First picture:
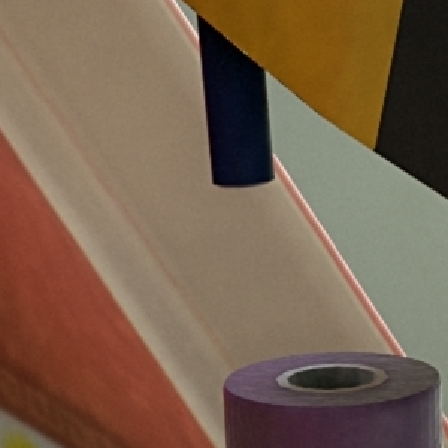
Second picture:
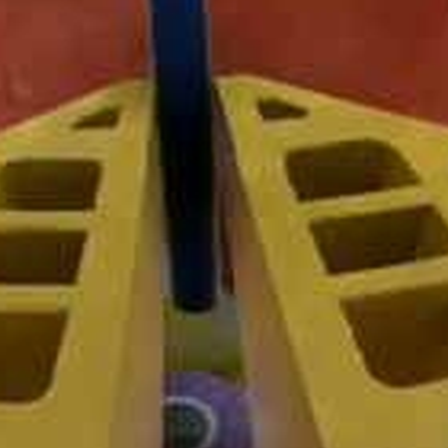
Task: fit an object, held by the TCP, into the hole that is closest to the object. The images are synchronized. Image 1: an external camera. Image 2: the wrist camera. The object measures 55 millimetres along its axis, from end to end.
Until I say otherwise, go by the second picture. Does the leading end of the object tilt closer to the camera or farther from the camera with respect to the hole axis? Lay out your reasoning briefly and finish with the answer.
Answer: If it were straight, the object would be seen about 41° from end-on
It's seen about 44° from end-on
Its rear end leans 44 - 41 = 3° farther from the camera, so its leading end points closer to the camera
So: Closer
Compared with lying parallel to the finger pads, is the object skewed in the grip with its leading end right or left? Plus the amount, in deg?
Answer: 0°
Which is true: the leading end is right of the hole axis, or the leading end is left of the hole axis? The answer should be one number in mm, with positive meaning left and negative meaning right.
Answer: -5.2
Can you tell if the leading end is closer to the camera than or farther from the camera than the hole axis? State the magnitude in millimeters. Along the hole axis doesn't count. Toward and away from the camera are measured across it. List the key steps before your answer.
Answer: The second picture: leading end at (195, 299), hole at (176, 427)
The first picture: leading end at (243, 185), hole at (332, 377)
Let g be the gap along the axis, d the offset away from the second picture's camera, and s the offset to the right in the second picture
s ≈ 5.2 mm
In the second picture it looks 18.6 mm out along the axis: 0.52 g + 0.85 d - 0.03 s = 18.6
In the first picture it looks 21.6 mm out along the axis: 0.97 g + 0.01 d + 0.25 s = 21.6
Solving: g = 20.8 mm, d = 9.3 mm
So: Farther, 9.3 mm
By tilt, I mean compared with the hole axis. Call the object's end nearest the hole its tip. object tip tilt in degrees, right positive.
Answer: -2
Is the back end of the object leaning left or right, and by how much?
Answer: Right, 2°
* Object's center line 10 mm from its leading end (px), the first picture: (235, 94)
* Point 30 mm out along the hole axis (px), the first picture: (322, 105)
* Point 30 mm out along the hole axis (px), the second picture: (157, 311)
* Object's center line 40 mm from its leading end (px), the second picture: (180, 65)
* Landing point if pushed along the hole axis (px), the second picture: (203, 378)
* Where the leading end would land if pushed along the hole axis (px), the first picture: (252, 368)
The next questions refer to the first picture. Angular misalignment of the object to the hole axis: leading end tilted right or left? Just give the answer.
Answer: Right
